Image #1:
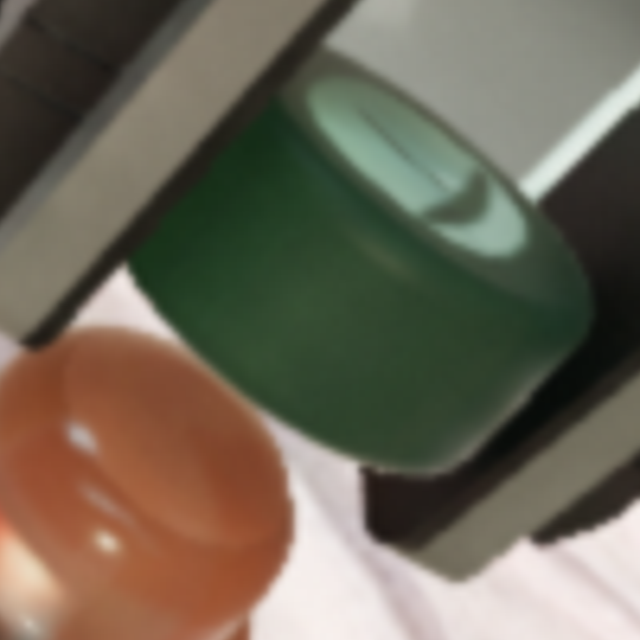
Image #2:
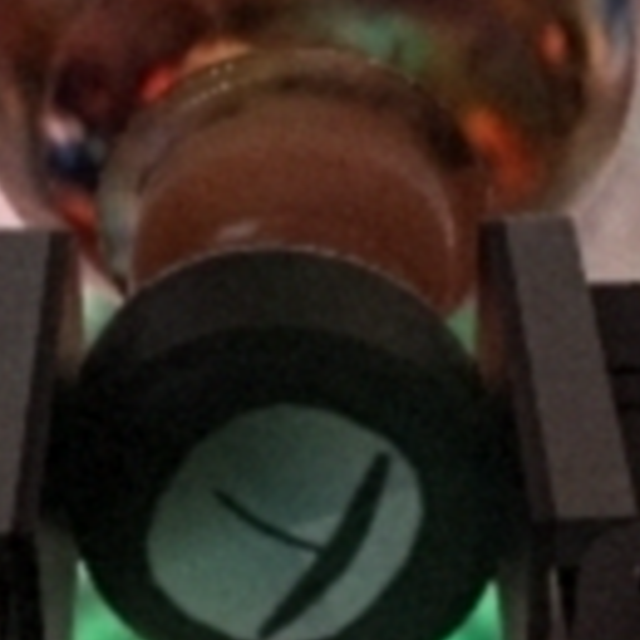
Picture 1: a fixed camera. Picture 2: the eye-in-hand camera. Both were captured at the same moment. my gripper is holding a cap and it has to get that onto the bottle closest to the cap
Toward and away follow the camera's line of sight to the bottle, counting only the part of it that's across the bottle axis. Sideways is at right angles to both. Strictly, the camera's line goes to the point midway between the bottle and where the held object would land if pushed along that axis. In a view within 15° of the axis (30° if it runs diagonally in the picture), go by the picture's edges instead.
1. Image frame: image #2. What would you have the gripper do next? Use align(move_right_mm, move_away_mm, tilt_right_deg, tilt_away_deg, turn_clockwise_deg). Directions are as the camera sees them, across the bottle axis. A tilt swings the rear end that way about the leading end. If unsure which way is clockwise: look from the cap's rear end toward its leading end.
align(0.5, 0.1, -1, 8, 0)
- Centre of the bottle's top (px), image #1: (186, 427)
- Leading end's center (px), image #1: (275, 325)
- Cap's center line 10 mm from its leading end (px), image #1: (365, 221)
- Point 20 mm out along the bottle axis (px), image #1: (358, 249)
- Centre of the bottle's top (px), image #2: (290, 325)
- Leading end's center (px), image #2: (281, 414)
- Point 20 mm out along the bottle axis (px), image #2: (286, 489)
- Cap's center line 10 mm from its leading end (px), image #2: (281, 485)
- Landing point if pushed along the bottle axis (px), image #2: (283, 324)
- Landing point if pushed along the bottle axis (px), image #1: (181, 423)
